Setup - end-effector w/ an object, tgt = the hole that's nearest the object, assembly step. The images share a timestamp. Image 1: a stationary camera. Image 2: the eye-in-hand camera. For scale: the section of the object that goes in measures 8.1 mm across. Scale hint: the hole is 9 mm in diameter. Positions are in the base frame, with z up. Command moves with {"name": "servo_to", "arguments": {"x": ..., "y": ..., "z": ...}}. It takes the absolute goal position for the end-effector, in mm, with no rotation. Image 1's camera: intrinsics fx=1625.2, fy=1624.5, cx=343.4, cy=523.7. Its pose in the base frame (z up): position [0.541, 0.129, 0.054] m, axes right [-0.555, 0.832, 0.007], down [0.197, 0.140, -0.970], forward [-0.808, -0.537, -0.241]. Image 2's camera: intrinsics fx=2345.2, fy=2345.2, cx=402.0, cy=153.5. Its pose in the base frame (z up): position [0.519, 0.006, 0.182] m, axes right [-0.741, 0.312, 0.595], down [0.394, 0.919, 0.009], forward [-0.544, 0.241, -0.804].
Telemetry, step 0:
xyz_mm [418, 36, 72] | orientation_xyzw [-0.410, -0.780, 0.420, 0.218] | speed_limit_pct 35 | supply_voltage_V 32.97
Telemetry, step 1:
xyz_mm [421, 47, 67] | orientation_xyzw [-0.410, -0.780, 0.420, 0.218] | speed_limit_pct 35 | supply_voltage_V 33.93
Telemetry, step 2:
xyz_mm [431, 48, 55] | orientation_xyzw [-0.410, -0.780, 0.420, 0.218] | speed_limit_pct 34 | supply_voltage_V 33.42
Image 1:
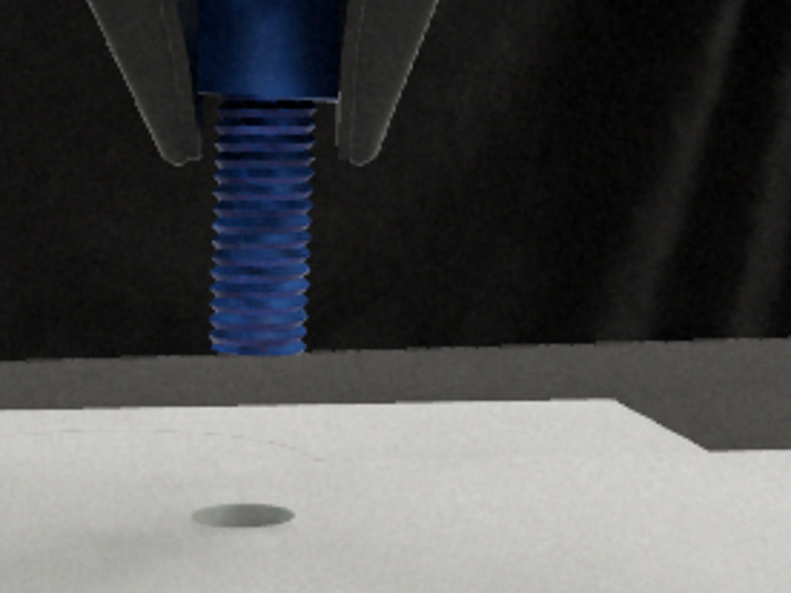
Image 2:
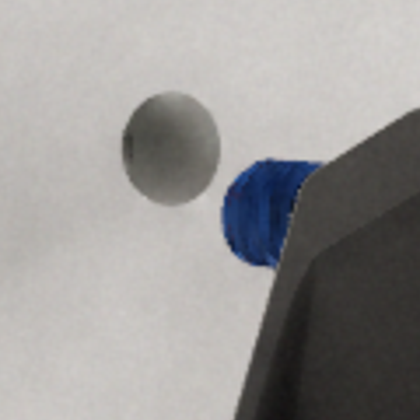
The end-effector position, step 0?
[418, 36, 72]
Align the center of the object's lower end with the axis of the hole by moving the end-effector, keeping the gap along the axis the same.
{"name": "servo_to", "arguments": {"x": 428, "y": 44, "z": 55}}
